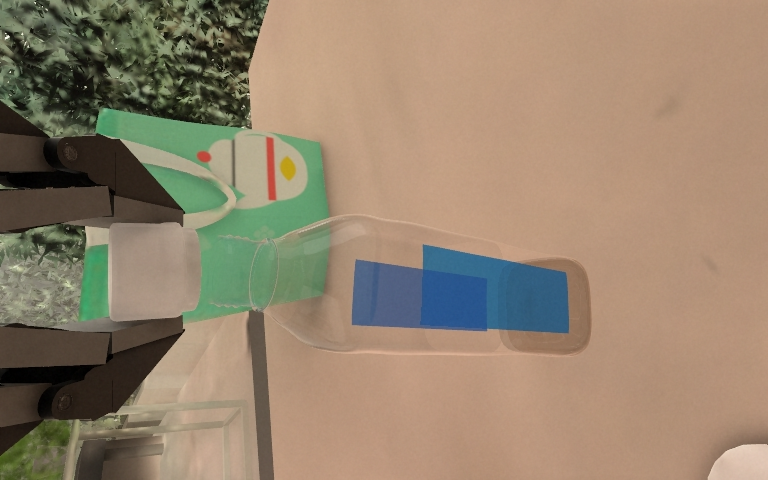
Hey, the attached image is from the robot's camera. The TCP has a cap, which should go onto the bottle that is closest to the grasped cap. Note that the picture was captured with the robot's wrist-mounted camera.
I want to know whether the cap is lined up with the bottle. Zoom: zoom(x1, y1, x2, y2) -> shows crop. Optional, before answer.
zoom(20, 160, 240, 380)
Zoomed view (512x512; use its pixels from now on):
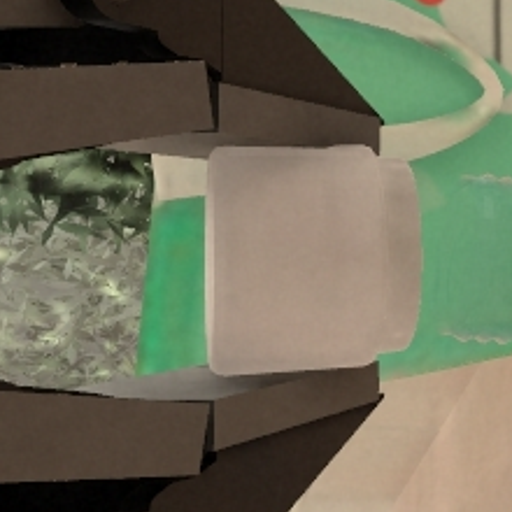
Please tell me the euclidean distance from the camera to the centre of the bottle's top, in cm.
16.9 cm
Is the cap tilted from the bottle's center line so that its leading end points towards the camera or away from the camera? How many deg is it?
0°
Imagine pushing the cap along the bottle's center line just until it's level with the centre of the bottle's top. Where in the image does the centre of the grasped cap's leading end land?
[469, 261]
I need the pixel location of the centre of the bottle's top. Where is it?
[466, 255]
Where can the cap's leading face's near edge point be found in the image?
[423, 256]
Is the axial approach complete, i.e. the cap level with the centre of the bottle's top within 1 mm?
No
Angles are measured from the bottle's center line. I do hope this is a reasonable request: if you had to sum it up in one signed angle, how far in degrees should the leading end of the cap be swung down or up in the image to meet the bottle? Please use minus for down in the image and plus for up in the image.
-9°
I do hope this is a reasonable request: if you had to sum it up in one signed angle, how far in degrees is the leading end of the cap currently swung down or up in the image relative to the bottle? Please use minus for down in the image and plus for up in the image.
+9°
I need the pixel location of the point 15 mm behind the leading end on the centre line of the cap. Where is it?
[288, 257]
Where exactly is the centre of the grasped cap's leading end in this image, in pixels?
[402, 253]
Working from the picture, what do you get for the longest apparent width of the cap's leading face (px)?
193
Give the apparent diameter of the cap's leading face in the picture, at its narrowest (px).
39
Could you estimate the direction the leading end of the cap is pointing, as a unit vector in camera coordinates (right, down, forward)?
[0.82, 0.00, 0.57]
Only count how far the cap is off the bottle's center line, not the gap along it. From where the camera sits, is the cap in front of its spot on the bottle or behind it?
in front
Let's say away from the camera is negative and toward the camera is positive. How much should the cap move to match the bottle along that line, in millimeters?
-3 mm
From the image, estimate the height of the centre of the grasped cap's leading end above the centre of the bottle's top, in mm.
10
